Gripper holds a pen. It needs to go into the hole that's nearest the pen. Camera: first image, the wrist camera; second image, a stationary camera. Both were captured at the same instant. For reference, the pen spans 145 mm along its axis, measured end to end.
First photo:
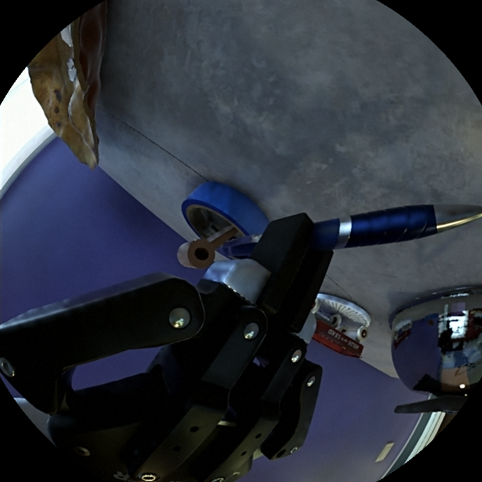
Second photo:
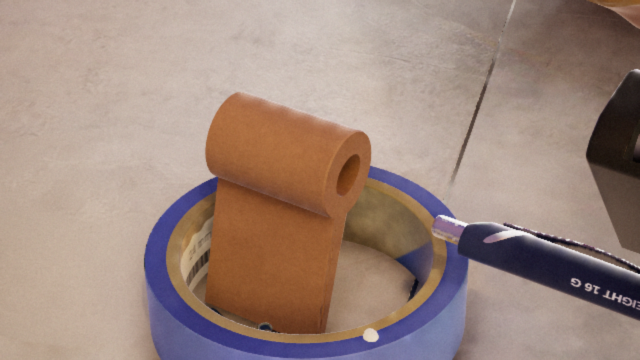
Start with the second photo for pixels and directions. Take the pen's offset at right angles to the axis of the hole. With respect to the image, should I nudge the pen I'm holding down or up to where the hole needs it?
up
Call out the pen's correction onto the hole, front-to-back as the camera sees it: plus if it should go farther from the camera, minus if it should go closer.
-1.5 mm
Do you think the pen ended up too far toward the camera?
No
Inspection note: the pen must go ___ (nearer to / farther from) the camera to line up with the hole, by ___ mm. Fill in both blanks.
Nearer to, 1.5 mm
